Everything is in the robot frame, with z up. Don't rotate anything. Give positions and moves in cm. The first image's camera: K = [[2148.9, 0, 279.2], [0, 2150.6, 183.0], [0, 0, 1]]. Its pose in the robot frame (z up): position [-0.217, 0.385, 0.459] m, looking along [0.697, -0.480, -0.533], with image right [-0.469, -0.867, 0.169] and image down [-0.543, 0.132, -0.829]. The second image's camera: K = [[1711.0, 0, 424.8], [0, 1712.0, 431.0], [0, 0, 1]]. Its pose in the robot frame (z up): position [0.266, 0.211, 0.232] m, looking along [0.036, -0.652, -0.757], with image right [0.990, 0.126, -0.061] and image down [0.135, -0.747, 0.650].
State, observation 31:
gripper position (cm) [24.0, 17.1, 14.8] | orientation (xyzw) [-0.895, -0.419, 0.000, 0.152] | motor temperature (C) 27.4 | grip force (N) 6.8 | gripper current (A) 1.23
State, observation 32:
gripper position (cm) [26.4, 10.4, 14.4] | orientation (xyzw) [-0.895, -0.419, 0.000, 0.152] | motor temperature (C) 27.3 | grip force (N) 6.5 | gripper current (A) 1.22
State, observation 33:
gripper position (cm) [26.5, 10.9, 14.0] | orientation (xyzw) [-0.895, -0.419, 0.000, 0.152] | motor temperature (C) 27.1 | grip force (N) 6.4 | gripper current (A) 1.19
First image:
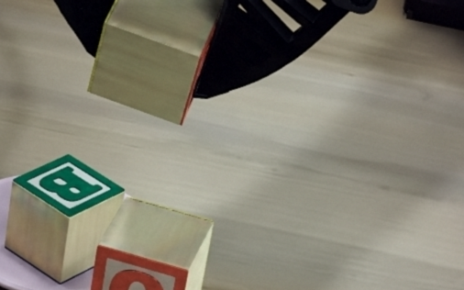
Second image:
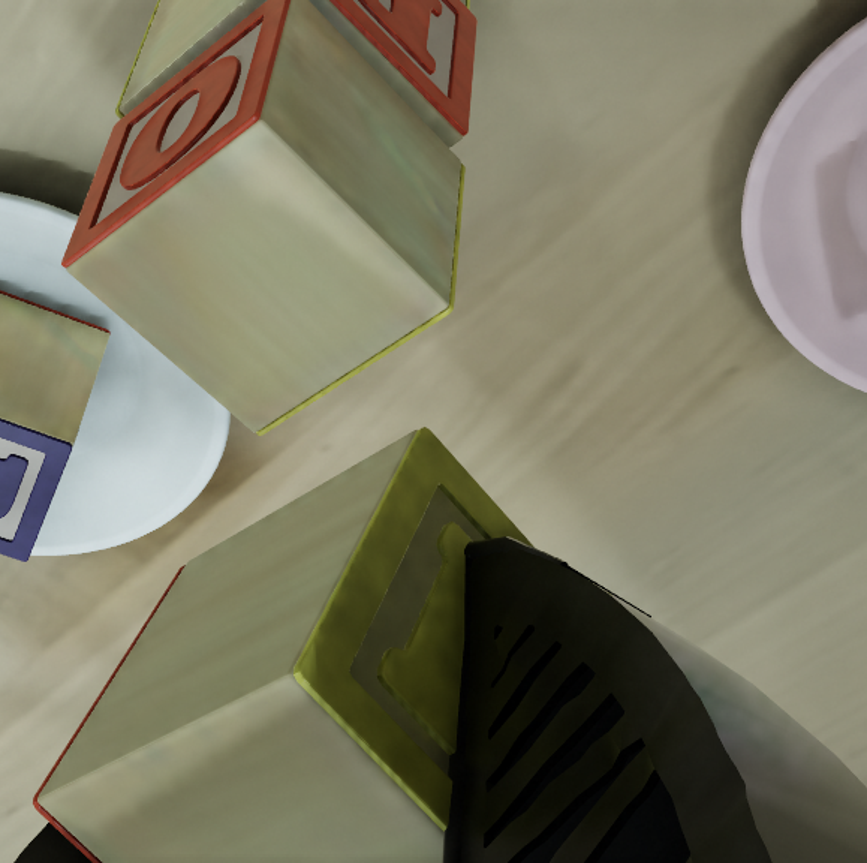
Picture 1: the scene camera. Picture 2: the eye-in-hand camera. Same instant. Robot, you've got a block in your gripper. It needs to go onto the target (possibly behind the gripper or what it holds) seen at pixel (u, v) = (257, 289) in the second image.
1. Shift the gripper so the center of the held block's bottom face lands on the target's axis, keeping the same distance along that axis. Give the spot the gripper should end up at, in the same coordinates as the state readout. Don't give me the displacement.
[24.6, 10.8, 14.0]

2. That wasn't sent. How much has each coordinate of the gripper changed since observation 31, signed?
[2.5, -6.2, -0.8]

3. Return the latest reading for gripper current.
1.19 A

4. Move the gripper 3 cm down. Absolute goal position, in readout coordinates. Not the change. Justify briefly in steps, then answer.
Now at [26.5, 10.9, 14.0]
Move by [0.0, 0.0, -3.0]
x: 26.5 + 0.0 = 26.5
y: 10.9 + 0.0 = 10.9
z: 14.0 - 3.0 = 11.0
=> [26.5, 10.9, 11.0]
